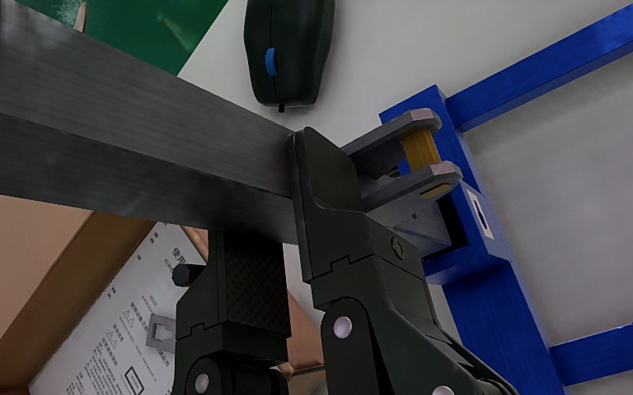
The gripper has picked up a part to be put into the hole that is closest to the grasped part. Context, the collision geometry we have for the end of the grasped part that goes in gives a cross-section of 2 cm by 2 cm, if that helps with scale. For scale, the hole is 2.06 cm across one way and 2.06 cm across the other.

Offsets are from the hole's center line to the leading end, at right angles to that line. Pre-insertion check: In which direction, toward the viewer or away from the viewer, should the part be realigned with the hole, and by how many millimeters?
Toward the viewer, 3.0 mm

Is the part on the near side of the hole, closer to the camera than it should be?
No

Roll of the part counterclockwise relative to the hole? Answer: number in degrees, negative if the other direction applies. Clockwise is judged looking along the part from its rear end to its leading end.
0

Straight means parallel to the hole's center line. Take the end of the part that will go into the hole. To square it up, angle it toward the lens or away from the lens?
Away from the lens

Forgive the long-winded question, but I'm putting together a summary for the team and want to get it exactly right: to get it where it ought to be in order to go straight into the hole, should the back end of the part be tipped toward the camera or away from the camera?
Toward
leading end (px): (420, 230)
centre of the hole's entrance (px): (433, 229)
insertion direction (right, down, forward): [0.50, 0.17, 0.85]
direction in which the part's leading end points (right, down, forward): [0.55, 0.17, 0.82]
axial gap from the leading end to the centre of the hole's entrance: 0.0045 m
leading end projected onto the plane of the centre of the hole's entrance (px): (424, 232)
